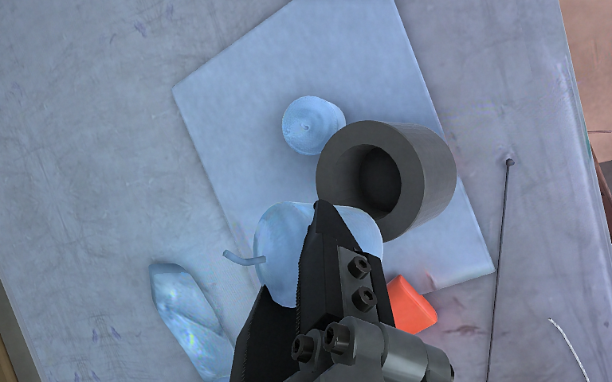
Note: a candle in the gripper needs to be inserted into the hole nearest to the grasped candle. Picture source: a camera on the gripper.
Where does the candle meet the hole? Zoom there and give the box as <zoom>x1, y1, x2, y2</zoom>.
<zoom>200, 72, 510, 382</zoom>
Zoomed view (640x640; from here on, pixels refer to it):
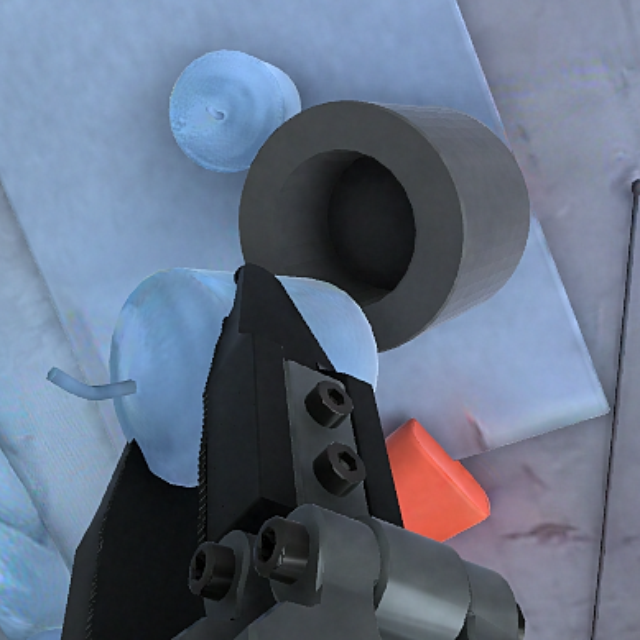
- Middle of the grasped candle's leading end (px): (315,357)
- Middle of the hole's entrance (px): (339,230)
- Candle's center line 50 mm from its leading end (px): (127,381)
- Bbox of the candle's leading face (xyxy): [258, 279, 382, 436]
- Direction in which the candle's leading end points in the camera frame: [0.72, 0.02, 0.70]
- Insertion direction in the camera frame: [0.62, -0.11, 0.78]
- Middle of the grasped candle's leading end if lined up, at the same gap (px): (285,240)

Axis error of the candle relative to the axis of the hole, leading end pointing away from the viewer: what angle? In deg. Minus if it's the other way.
-5

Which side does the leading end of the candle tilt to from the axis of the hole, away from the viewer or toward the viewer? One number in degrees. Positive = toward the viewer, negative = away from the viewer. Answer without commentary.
5
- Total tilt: 11°
